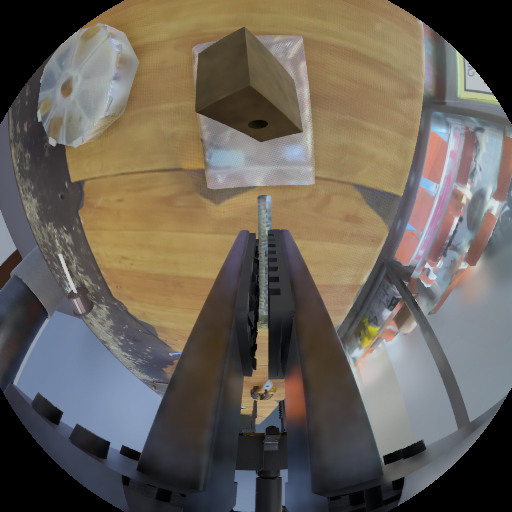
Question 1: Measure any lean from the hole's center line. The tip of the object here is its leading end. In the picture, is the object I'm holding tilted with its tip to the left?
No
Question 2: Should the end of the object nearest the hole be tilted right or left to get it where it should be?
left
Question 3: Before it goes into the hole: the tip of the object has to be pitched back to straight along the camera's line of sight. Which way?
Toward the lens
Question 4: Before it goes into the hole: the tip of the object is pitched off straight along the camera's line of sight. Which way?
Away from the lens
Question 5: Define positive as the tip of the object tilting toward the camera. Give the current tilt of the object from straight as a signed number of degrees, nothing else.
-2
